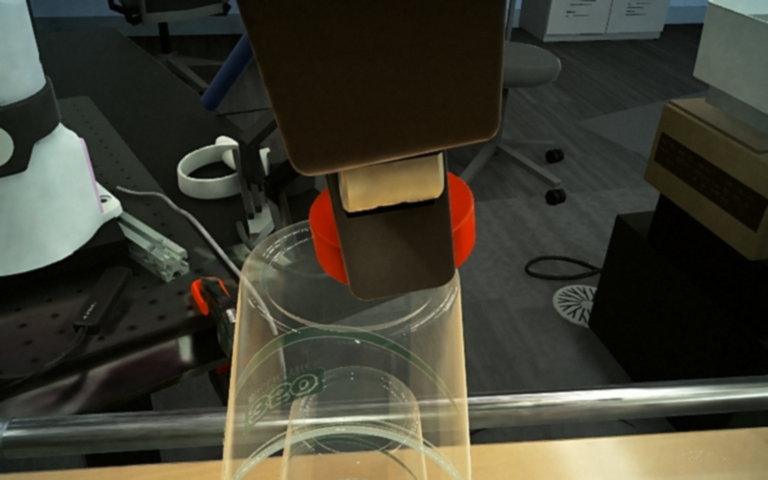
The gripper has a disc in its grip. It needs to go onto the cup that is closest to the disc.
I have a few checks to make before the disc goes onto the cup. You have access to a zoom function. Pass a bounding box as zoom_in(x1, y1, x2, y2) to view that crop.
zoom_in(100, 10, 540, 450)
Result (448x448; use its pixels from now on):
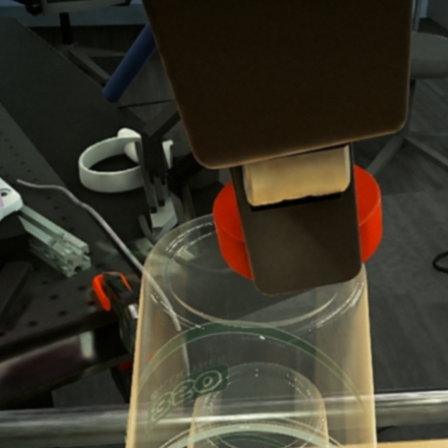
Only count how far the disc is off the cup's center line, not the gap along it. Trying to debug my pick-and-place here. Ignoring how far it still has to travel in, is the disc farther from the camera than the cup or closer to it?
Farther
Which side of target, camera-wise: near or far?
Far.
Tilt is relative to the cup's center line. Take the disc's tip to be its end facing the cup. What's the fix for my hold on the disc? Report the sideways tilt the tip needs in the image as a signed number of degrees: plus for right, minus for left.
-9°
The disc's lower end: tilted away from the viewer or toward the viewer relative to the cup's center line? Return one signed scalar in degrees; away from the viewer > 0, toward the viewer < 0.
+3
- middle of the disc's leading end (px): (300, 235)
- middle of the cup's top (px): (255, 271)
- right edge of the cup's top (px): (343, 274)
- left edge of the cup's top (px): (166, 268)
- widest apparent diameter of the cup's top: 177 px
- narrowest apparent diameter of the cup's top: 103 px
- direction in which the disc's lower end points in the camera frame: [0.12, 0.81, 0.57]
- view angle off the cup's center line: 54°
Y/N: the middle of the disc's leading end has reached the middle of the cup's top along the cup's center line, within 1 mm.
no
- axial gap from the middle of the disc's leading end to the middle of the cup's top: 10 mm
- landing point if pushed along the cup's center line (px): (298, 269)
